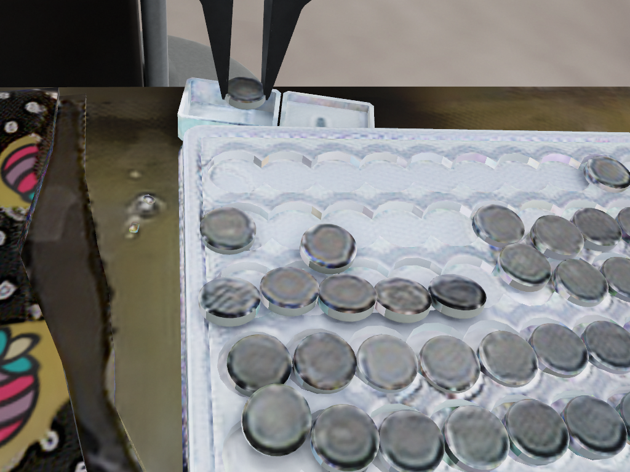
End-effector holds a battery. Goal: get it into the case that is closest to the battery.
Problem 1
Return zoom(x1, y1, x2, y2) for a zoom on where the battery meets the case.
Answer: zoom(120, 20, 320, 220)
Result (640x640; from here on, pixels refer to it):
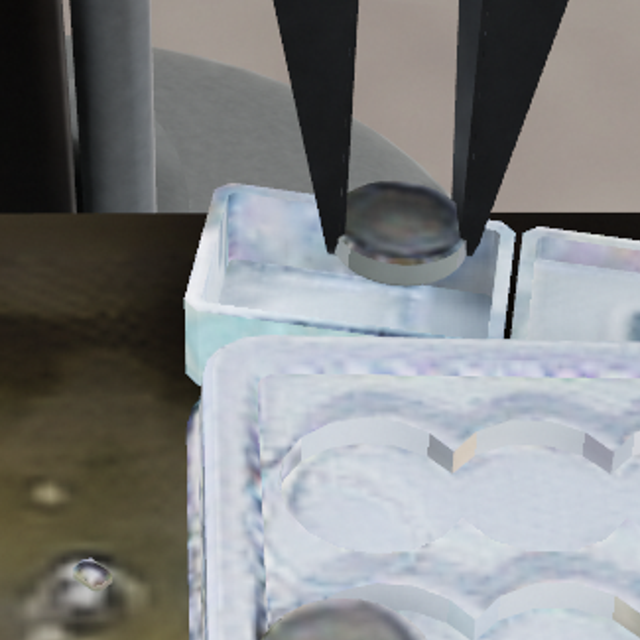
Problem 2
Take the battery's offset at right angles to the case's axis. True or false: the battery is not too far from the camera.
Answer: True
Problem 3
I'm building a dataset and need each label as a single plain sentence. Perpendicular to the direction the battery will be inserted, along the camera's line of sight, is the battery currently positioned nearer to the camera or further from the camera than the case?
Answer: It is positioned nearer to the camera.
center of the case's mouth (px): (355, 265)
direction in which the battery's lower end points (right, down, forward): [-0.14, 0.65, 0.74]
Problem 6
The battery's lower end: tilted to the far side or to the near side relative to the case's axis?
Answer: near side
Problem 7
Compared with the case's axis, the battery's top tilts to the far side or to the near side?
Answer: far side
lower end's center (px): (398, 249)
